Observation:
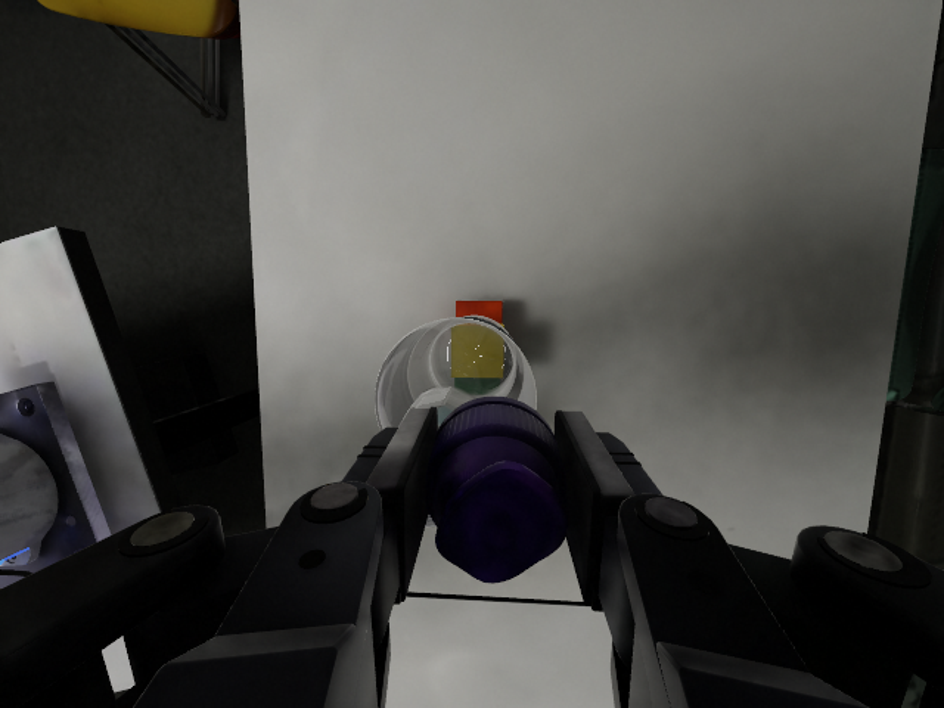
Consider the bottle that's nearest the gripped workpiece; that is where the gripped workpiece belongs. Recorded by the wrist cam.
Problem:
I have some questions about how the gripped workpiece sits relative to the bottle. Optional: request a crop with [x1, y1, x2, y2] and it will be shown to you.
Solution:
[360, 290, 660, 590]
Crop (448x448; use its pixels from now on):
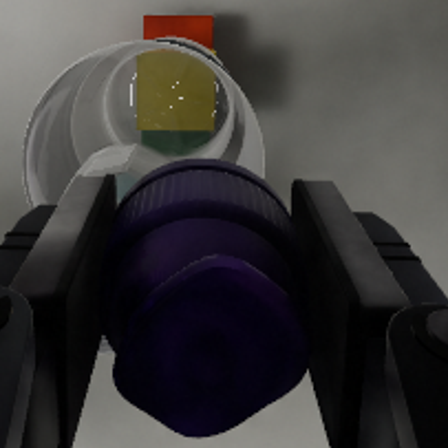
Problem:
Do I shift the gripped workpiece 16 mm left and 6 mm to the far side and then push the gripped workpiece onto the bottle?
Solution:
Not yet. Tilt the gripped workpiece's back end 6° to the near side, pivoting on its leading end. Then make that move, and slide it straight on.
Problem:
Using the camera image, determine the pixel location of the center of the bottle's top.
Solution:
(115, 230)
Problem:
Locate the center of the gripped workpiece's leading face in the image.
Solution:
(201, 247)
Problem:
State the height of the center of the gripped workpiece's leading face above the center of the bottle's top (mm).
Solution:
14 mm
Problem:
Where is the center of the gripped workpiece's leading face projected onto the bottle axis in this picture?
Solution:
(103, 259)
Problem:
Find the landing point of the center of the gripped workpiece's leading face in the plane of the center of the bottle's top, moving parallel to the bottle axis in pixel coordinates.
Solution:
(201, 219)
